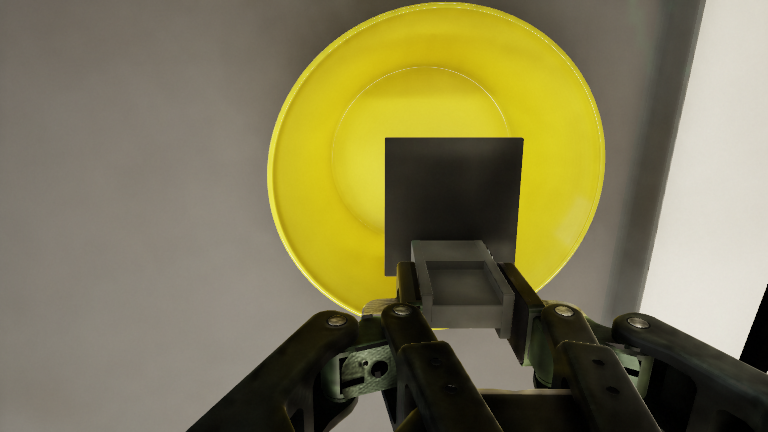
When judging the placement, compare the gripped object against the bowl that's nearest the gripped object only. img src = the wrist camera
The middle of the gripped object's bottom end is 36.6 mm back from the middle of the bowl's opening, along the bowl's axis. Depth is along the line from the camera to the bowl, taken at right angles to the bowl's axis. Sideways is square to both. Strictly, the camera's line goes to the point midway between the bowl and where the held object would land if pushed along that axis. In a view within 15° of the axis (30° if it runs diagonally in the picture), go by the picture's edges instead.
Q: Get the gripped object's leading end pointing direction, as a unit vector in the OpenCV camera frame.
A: [-0.01, -0.31, 0.95]
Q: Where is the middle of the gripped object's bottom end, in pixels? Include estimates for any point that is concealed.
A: [450, 206]
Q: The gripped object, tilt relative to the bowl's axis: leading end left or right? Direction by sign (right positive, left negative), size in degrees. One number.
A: 0
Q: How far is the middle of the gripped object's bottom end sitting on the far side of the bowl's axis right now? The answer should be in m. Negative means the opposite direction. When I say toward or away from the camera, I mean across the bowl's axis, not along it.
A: -0.0044
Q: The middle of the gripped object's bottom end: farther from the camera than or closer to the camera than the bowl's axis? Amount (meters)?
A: 0.0044 m closer
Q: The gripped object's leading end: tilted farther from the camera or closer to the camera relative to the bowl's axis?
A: Farther
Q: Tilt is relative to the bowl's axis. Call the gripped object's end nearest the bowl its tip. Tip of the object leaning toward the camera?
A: No
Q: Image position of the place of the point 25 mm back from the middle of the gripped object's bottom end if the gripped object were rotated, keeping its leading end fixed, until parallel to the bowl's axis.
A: [462, 228]
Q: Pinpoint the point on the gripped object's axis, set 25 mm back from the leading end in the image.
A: [459, 225]
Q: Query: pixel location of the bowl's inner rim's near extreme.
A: [352, 35]
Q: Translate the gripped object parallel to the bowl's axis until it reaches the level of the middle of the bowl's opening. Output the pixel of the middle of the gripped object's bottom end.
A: [436, 182]
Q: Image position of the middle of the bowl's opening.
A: [438, 190]
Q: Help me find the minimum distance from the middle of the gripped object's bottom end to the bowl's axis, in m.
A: 0.0046
